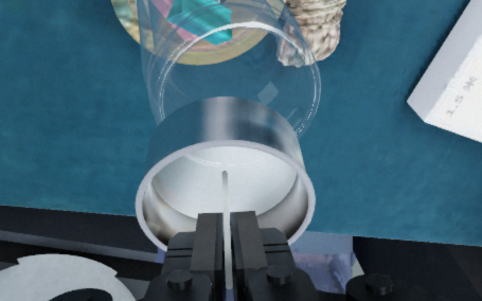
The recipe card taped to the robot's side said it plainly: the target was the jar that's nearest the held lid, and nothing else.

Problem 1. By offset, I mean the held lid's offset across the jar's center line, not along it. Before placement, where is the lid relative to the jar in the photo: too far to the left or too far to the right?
It's too far to the left.

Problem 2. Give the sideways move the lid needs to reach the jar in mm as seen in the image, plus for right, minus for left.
+11 mm

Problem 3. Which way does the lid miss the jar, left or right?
left

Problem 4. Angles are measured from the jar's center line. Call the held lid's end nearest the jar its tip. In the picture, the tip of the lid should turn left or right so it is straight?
left

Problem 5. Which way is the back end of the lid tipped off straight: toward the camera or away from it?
The back end is tipped away from the camera.

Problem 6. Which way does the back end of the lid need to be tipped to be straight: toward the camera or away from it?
The back end needs to be tipped toward the camera.
